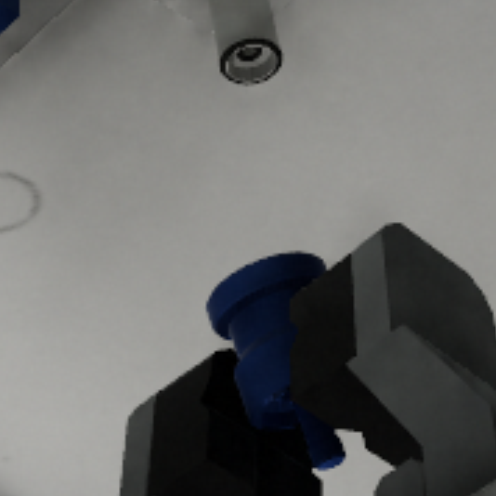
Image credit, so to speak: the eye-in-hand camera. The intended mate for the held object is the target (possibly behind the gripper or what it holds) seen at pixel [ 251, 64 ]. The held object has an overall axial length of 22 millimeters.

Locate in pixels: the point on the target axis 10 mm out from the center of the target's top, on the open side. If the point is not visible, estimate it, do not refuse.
[263, 119]
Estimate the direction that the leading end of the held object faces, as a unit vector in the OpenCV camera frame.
[-0.35, -0.77, 0.53]
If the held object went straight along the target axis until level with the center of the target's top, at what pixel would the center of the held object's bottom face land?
[226, 85]
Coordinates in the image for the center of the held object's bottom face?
[264, 284]
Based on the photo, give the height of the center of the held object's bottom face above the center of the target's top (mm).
32.6 mm
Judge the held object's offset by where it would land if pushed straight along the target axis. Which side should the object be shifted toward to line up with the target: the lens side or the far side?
the lens side
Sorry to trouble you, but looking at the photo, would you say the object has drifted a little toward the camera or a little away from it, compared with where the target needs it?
away
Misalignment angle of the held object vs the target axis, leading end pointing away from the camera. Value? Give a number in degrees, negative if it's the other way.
-12
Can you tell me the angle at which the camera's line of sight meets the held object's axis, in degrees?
66 degrees
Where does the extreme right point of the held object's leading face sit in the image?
[324, 261]
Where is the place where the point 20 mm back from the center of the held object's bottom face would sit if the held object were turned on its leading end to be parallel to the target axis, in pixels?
[293, 435]
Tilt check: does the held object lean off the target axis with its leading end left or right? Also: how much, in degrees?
left, 10 degrees
